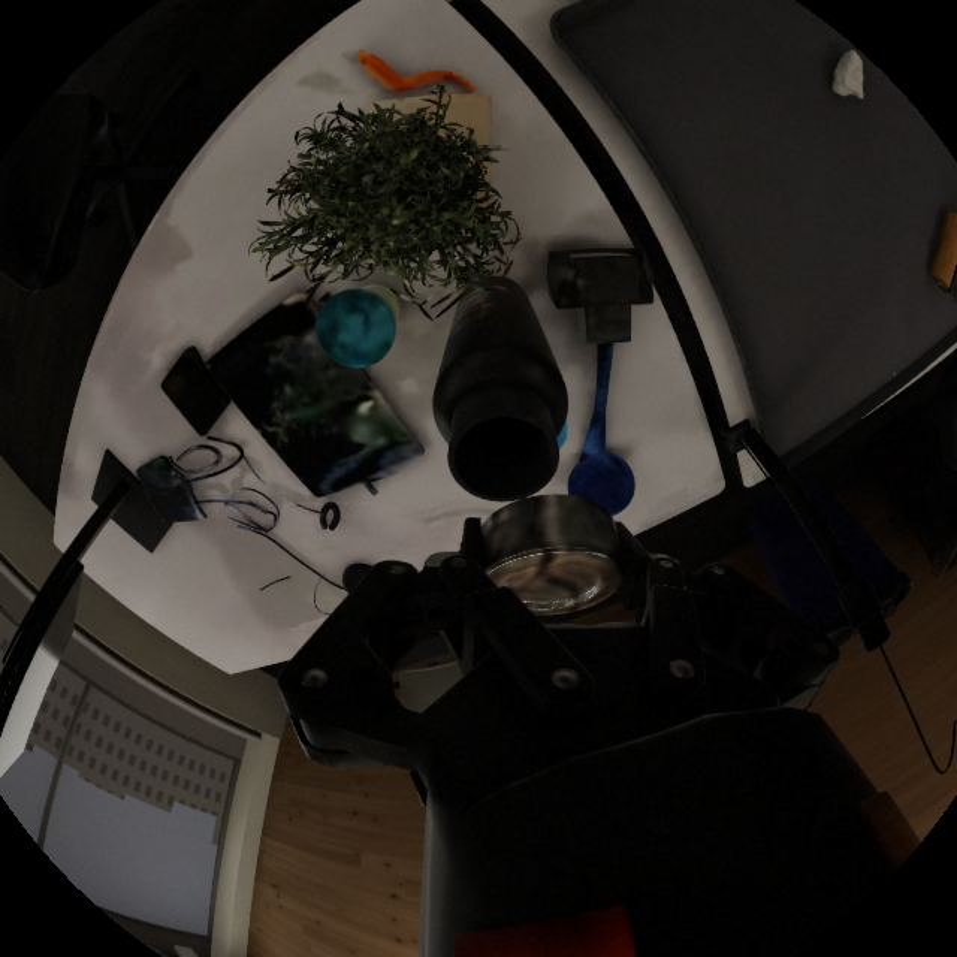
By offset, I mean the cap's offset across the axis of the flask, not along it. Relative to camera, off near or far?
Far
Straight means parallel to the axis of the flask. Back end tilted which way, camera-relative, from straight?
Away from the camera.
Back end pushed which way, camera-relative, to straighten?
Toward the camera.
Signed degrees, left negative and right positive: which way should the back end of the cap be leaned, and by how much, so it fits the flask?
+2.1°
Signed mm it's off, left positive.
-14 mm
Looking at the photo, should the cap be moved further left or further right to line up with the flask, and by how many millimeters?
Further left, 14 mm
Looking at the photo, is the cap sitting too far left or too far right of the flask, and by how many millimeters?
Too far right, 14 mm
